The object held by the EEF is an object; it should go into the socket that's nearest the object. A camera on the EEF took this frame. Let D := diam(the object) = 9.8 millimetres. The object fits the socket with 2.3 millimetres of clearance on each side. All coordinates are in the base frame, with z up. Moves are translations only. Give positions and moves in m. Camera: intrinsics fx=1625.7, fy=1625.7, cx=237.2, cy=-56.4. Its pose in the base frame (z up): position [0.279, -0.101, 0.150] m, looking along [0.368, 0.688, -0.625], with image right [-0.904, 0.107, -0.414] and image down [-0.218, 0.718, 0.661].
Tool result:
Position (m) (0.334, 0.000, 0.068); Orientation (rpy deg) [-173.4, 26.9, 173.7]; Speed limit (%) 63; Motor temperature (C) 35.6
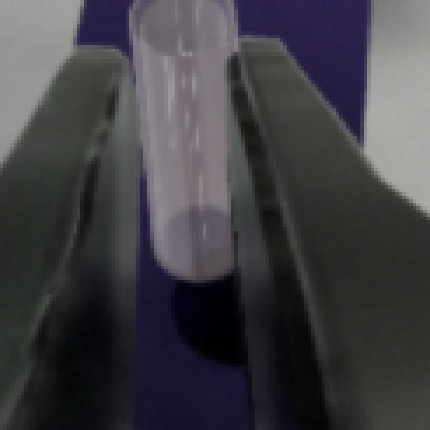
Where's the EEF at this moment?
(0.334, 0.000, 0.068)
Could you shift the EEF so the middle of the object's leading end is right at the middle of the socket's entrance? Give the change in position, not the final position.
(-0.005, 0.006, 0.002)
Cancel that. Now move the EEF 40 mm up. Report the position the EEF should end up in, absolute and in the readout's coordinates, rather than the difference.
(0.334, 0.000, 0.108)
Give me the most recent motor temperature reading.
35.6 C
